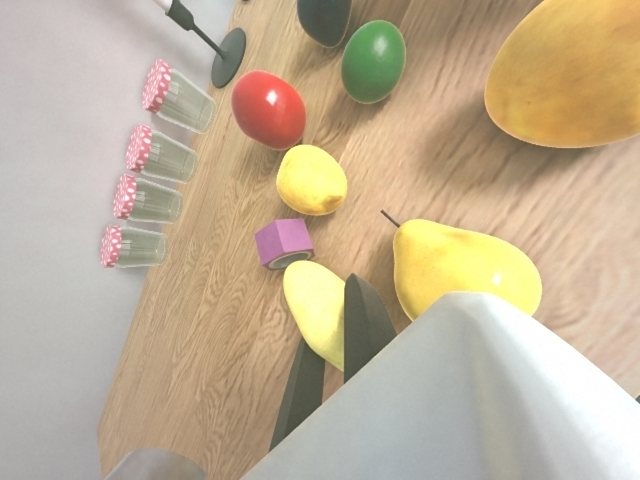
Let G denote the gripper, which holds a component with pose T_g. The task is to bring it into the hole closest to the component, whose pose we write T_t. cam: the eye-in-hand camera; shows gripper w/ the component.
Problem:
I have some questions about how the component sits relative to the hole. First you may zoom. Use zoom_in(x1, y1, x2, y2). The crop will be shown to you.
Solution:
zoom_in(220, 230, 360, 370)
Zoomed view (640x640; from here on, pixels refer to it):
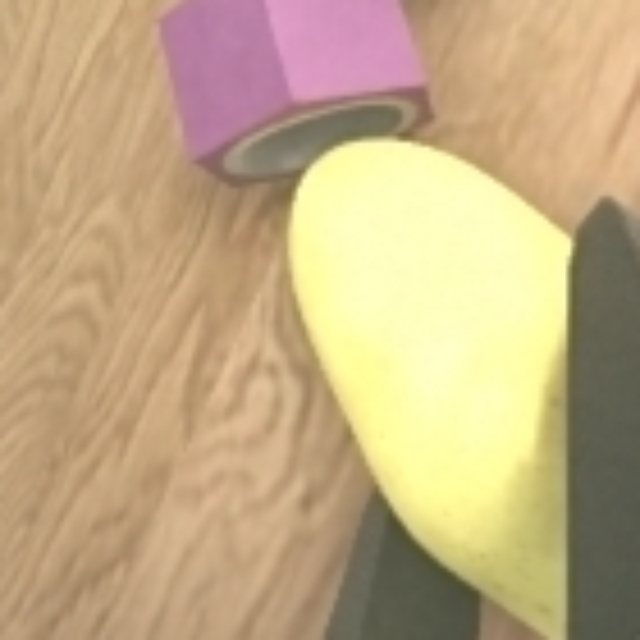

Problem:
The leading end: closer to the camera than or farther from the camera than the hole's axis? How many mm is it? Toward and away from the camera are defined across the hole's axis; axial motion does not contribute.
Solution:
Can't tell exactly from this view: somewhere between 7.0 mm closer and 8.0 mm farther. I'd look again from closer, or from another side.

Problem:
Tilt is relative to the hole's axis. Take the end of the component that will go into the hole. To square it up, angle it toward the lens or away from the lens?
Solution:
Toward the lens

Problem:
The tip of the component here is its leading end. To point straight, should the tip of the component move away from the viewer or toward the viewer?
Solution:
toward

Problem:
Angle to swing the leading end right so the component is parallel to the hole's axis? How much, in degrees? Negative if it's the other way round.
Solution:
22

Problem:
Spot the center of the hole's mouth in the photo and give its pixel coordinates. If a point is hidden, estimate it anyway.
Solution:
(322, 139)

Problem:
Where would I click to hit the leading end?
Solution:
(323, 162)

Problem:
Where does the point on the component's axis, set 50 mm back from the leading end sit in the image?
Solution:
(477, 342)

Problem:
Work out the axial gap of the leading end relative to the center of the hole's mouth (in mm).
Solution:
6.0 mm

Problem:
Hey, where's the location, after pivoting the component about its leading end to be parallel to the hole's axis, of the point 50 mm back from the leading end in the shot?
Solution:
(390, 398)

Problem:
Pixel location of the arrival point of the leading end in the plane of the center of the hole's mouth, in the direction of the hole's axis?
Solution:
(315, 136)
